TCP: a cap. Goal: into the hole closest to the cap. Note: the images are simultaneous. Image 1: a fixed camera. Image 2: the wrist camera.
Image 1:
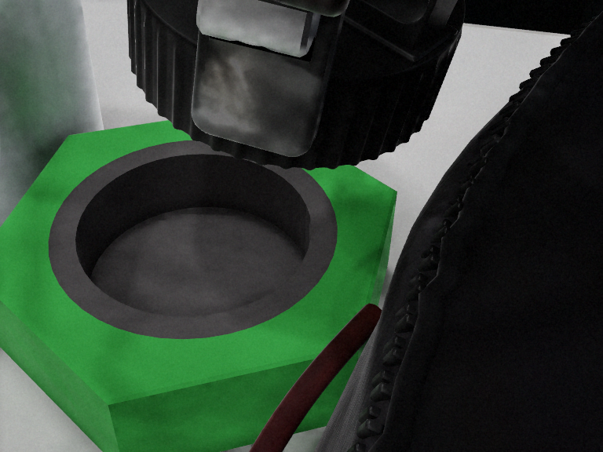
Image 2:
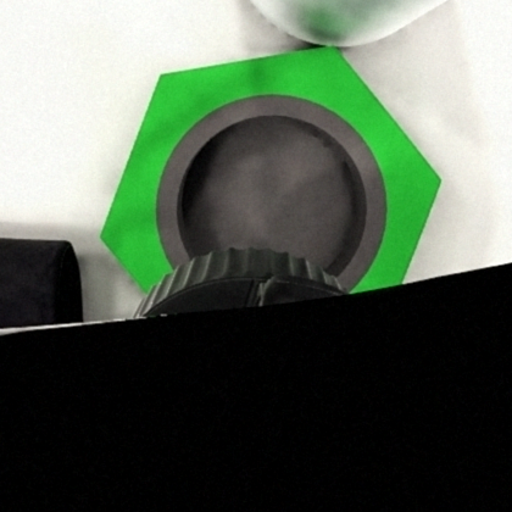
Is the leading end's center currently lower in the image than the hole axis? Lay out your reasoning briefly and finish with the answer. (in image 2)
Leading end at (248, 361), hole at (272, 211)
Gap along the axis ≈ 71.6 mm
Pushed straight in, it lands at (245, 300)
Its miss has a component of 89.1 px toward the bottom of the picture
Scale that way ≈ 2.65 px/mm
Offset = 89.1 / 2.65 = 33.6 mm
So: Yes
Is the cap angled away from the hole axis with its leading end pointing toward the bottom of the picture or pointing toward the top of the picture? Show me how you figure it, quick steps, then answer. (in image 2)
Leading end at (248, 361)
10 mm back along its center line: (247, 379)
If it were straight, that would be at (248, 373)
The difference has a component of 5.7 px toward the bottom of the picture
At about 3.52 px/mm, that's 5.7 / 3.52 = 1.6 mm
Its back end leans asin(1.6 / 10) = 9° that way, so its leading end points toward the top of the picture
So: Up
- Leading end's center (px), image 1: (285, 63)
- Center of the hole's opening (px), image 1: (194, 227)
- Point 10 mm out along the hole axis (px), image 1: (192, 202)
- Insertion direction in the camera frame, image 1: [-0.02, 0.73, 0.69]
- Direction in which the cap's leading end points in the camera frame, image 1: [-0.16, 0.66, 0.74]
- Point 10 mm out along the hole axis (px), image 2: (273, 214)
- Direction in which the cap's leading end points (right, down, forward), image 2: [0.06, -0.12, 0.99]
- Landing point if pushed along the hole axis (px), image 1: (284, 281)
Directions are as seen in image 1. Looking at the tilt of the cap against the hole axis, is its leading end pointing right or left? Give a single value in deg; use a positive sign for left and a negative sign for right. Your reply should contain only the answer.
+8
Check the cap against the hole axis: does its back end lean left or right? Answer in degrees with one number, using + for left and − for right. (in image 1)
-8
